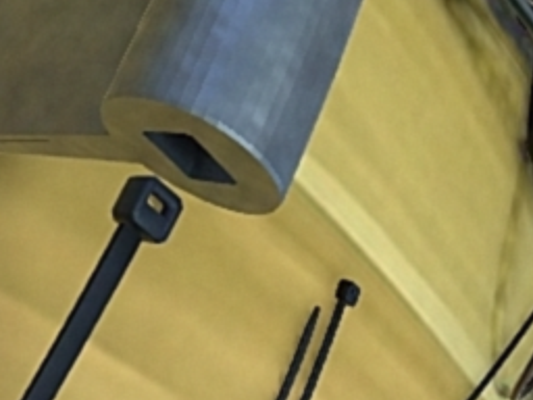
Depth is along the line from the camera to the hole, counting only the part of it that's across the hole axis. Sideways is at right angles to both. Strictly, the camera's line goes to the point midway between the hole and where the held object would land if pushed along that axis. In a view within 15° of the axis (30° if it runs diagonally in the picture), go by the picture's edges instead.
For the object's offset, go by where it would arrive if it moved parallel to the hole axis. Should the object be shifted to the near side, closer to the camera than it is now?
No
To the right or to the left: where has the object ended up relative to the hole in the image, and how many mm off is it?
To the left, 1.5 mm
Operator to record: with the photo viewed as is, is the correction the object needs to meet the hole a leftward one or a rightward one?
Rightward
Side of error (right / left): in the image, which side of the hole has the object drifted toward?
Left
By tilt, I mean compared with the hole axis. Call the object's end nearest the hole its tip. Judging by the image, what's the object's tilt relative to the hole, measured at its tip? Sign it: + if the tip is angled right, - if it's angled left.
2°
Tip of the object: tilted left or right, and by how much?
Right by 2°
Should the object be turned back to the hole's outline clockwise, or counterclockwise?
clockwise
